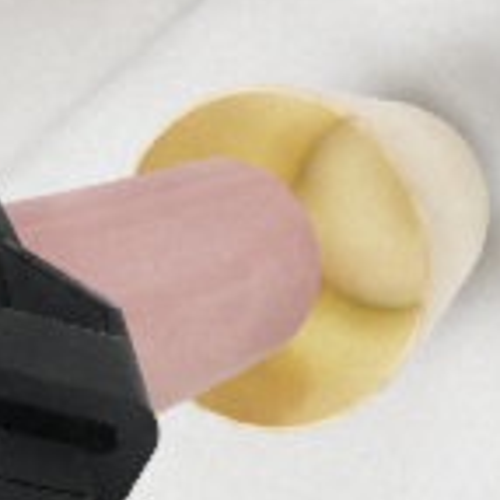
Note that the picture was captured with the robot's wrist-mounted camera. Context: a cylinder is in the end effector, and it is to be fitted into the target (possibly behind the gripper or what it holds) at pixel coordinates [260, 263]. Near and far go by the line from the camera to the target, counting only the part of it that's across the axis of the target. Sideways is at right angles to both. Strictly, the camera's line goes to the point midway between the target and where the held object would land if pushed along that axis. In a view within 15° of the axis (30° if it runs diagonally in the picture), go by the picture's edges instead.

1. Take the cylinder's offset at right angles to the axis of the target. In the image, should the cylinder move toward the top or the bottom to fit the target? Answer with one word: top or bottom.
bottom
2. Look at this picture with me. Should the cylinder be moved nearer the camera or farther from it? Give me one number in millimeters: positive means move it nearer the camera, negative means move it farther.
+4 mm
